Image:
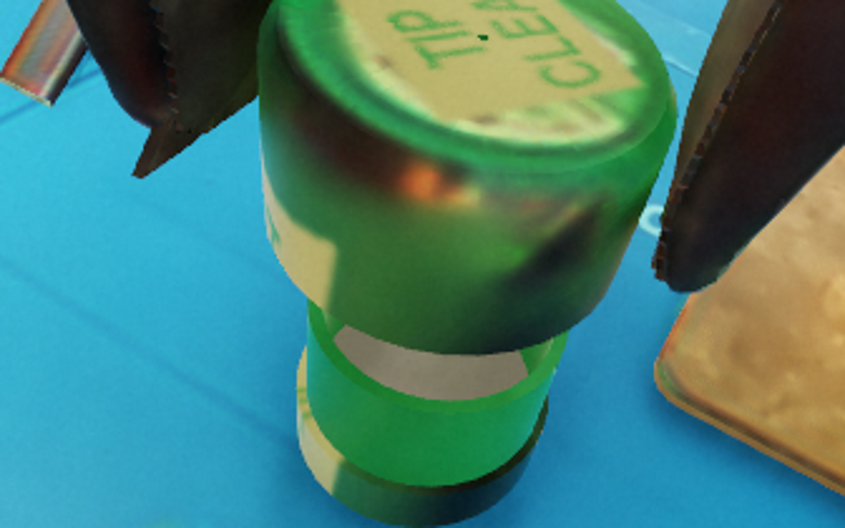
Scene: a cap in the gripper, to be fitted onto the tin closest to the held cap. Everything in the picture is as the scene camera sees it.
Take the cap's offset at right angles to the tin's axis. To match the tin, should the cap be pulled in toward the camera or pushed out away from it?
Pushed out

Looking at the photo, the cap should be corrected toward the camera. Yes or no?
No

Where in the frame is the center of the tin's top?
(443, 303)

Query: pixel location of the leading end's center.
(451, 211)

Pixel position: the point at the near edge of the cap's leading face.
(422, 352)

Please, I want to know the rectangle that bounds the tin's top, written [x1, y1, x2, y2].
[307, 212, 568, 413]

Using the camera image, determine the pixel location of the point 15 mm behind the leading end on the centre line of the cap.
(479, 61)

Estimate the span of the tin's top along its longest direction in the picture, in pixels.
265 px

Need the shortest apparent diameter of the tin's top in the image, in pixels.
199 px

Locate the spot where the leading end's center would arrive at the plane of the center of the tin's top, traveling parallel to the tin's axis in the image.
(429, 324)
